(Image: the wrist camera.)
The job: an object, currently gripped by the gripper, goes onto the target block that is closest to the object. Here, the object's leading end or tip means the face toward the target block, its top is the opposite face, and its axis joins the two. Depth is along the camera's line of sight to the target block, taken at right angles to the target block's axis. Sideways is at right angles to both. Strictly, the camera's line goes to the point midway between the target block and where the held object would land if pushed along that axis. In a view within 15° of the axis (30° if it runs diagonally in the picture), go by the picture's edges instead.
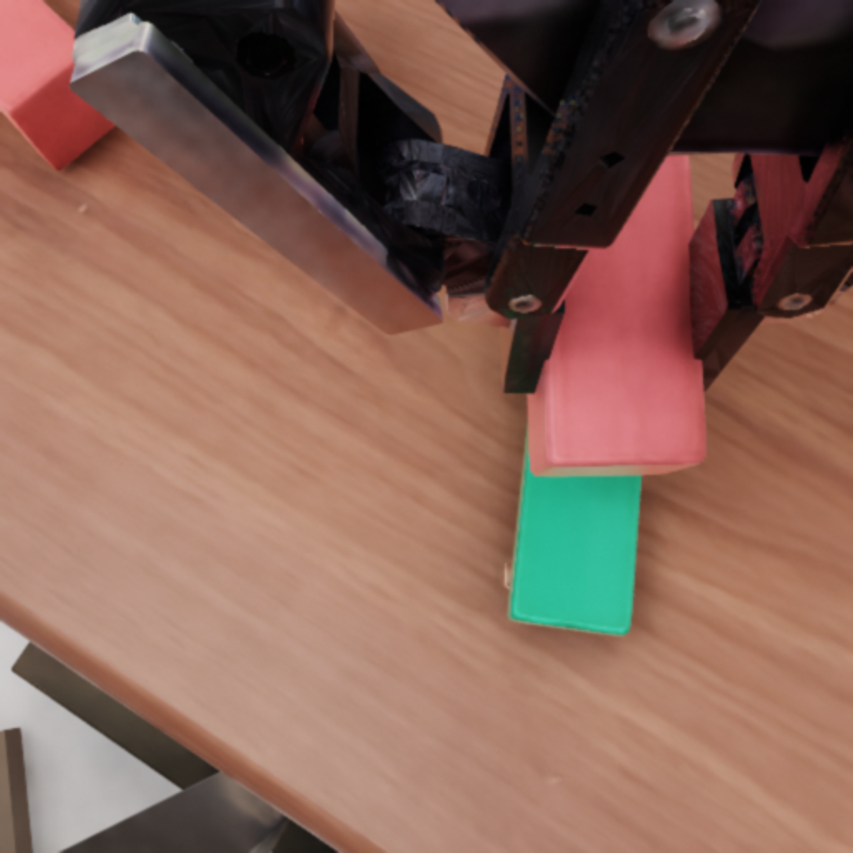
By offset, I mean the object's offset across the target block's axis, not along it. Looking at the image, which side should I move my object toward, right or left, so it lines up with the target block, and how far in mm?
Right, 9.1 mm
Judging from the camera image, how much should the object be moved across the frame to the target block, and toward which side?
9.1 mm toward the right
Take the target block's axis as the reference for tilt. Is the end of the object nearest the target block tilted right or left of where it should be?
left
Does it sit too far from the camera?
Yes.
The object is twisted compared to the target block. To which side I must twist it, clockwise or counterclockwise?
Clockwise
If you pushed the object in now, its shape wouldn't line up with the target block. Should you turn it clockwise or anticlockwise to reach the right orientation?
Turn it clockwise.
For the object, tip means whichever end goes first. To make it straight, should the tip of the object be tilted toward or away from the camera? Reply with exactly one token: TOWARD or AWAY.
TOWARD
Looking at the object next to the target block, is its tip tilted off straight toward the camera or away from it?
Its tip is tilted off away from the camera.
